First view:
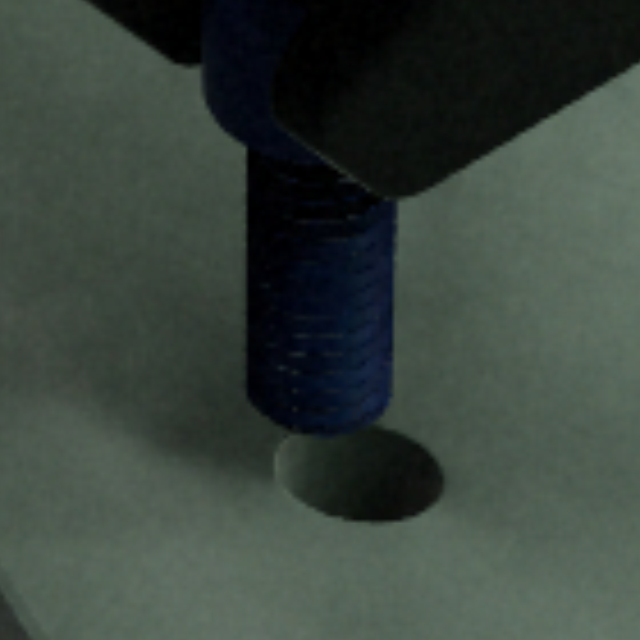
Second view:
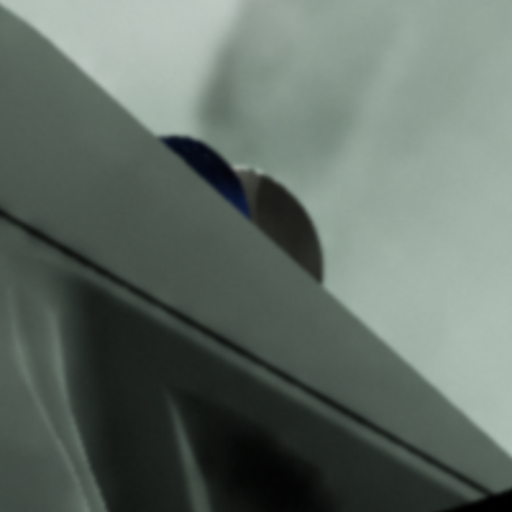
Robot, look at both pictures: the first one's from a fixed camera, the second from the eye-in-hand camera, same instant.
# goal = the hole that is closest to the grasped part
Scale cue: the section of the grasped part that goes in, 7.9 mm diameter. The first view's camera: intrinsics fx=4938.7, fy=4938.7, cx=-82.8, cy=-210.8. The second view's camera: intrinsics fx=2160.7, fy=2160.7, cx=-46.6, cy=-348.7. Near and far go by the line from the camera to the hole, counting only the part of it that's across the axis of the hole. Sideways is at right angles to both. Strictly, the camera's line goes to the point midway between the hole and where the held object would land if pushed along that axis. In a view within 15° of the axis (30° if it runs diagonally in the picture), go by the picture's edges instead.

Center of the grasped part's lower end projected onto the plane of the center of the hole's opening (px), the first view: (306, 470)
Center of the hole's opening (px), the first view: (358, 469)
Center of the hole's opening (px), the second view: (236, 258)
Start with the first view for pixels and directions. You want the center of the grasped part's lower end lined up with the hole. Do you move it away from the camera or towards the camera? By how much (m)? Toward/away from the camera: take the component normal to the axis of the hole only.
0.0008 m away
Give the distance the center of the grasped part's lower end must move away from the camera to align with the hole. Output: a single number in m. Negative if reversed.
0.0008
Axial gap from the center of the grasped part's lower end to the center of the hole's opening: 0.0051 m
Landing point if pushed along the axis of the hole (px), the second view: (220, 201)
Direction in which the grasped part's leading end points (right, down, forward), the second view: [0.58, 0.16, 0.80]
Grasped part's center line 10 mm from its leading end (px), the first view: (320, 246)
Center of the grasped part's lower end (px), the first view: (318, 392)
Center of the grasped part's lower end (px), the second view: (180, 218)
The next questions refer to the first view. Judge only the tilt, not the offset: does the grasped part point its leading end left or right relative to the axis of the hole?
Right
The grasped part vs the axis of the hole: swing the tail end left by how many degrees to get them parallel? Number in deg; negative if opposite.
-5.7
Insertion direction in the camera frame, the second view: [0.49, 0.06, 0.87]
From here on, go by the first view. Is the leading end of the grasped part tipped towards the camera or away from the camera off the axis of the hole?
Away
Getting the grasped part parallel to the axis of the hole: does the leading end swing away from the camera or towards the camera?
Towards
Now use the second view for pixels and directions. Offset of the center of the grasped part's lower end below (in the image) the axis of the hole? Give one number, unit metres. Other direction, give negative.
-0.0029
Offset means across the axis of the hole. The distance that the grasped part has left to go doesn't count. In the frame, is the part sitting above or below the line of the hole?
Above
